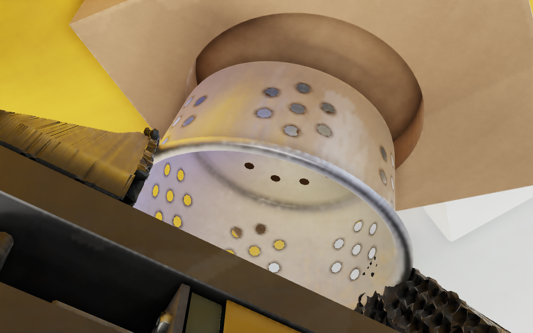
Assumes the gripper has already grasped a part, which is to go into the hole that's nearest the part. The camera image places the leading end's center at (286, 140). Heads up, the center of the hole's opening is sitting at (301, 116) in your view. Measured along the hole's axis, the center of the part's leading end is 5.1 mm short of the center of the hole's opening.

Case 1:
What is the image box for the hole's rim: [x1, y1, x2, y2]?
[185, 13, 424, 195]

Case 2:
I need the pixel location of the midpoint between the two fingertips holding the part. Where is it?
(261, 216)

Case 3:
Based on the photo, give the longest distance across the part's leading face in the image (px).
213 px

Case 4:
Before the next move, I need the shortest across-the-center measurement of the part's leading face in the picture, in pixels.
143 px

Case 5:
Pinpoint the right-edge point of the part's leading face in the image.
(390, 164)

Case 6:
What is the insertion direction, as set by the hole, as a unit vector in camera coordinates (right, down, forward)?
[0.15, -0.72, 0.68]

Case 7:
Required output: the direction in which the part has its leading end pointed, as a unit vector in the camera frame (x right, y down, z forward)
[0.22, -0.74, 0.63]

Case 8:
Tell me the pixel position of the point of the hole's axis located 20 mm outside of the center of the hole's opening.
(292, 167)

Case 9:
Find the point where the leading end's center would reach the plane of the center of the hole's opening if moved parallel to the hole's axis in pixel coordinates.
(289, 128)

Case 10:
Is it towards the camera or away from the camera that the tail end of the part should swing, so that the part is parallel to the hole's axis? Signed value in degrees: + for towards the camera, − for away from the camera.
4

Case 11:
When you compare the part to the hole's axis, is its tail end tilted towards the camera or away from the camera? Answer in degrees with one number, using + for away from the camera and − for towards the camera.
4

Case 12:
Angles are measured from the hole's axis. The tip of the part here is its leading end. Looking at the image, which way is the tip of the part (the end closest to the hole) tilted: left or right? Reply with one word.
right

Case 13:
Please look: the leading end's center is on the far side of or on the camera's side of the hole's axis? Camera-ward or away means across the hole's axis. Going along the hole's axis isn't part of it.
far side

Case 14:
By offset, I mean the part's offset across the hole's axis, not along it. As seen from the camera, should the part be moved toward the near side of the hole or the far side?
near

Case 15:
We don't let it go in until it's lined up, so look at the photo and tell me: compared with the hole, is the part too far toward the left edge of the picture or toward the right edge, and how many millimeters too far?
Toward the left edge, 2.9 mm

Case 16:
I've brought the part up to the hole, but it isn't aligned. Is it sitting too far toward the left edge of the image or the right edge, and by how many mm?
The left edge, 2.9 mm

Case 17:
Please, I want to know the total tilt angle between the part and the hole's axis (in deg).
5 deg
